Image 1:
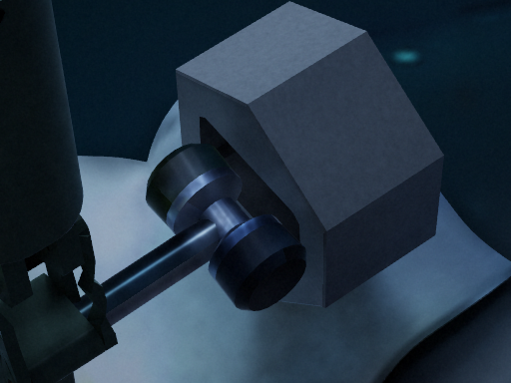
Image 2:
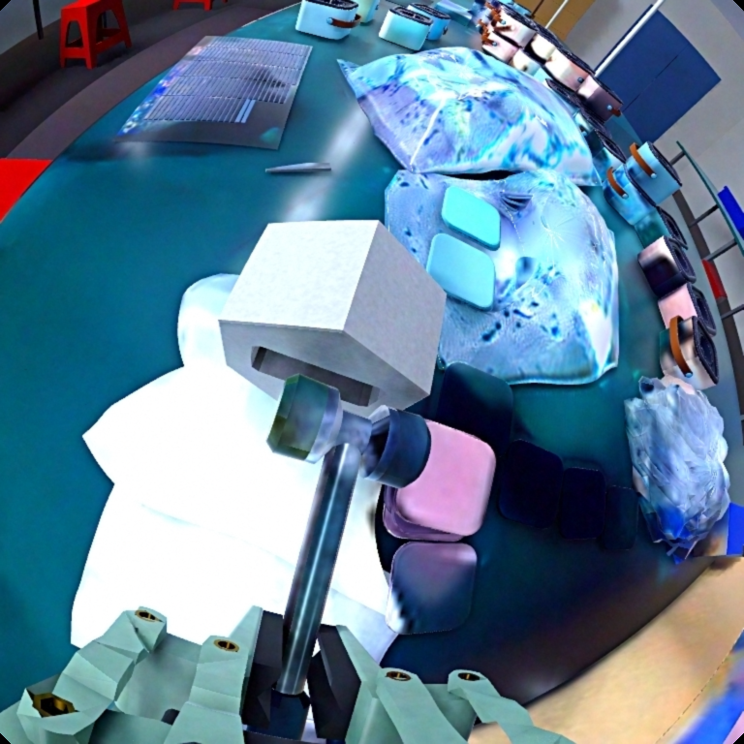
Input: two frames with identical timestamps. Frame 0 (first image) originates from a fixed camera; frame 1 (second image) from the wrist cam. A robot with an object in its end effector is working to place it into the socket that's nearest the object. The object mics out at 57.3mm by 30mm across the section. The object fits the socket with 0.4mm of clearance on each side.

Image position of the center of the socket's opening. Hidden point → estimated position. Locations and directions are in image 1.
(249, 189)
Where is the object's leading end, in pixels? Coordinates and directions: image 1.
(261, 202)
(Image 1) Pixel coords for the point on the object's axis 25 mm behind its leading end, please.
(201, 242)
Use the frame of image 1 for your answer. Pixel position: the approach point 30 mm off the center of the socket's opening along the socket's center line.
(179, 233)
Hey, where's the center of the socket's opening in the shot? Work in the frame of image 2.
(314, 379)
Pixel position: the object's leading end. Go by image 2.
(358, 396)
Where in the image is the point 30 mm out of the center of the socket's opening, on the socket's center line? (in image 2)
(294, 446)
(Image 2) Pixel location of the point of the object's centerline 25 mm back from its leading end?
(342, 459)
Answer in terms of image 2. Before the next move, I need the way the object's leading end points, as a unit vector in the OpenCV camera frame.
[0.23, -0.90, 0.37]
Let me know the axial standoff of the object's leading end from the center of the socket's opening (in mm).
7.0
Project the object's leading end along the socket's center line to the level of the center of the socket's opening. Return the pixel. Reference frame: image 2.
(362, 379)
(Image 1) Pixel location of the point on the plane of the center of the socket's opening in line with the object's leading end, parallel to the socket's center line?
(277, 192)
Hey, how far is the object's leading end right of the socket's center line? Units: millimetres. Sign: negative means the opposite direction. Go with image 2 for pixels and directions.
+18.9
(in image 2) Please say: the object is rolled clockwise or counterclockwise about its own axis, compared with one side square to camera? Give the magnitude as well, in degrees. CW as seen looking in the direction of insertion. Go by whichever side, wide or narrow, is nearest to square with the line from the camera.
15° clockwise
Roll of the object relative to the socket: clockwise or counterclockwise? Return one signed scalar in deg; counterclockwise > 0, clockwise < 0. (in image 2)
-3
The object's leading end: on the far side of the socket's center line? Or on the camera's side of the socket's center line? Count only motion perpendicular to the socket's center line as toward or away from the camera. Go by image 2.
Camera's side
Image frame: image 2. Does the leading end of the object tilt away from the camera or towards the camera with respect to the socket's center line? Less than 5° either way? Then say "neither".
neither
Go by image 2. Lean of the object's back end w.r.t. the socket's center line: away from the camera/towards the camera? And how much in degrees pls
1° away
